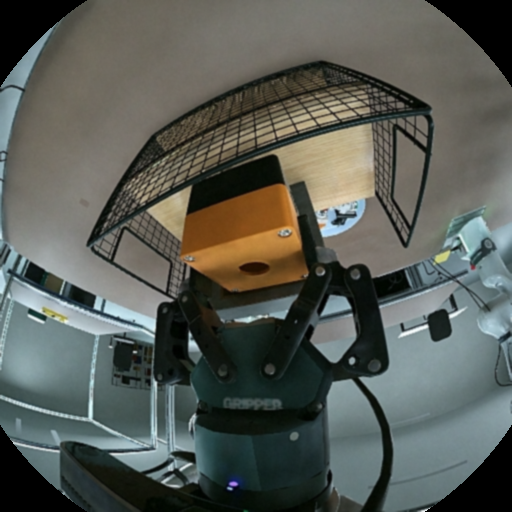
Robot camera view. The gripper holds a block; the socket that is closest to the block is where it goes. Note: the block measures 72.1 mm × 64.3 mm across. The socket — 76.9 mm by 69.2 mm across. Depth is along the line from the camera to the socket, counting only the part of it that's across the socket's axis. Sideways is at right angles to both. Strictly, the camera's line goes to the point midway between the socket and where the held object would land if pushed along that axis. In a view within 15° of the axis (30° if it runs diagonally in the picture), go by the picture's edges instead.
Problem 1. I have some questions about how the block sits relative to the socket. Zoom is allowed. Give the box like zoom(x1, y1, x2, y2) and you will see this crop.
zoom(150, 100, 360, 310)
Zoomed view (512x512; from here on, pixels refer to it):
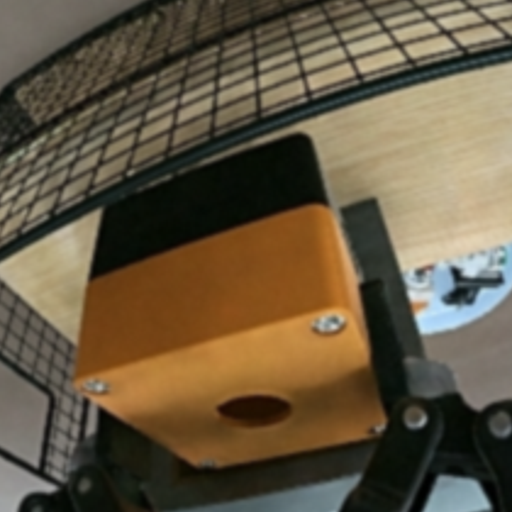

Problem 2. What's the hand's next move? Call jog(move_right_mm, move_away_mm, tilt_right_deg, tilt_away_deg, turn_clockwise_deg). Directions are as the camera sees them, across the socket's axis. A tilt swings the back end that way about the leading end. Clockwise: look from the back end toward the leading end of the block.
jog(-7.7, 7.8, 1, 5, -1)

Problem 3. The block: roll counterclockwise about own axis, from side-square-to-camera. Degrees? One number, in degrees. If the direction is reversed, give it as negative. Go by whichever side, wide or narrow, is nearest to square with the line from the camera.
-26

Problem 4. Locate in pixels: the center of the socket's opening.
(266, 378)

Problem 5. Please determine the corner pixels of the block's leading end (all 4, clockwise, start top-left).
(202, 325), (362, 280), (394, 433), (205, 471)

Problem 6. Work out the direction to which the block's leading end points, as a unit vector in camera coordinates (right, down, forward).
[0.36, 0.43, 0.83]

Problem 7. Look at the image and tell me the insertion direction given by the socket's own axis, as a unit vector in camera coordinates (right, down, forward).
[0.39, 0.49, 0.78]

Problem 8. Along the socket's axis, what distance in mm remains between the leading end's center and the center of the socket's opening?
5 mm

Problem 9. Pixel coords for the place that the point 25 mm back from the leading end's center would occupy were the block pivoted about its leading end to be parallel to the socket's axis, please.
(260, 334)

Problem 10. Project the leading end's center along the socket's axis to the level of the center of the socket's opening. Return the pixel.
(291, 379)
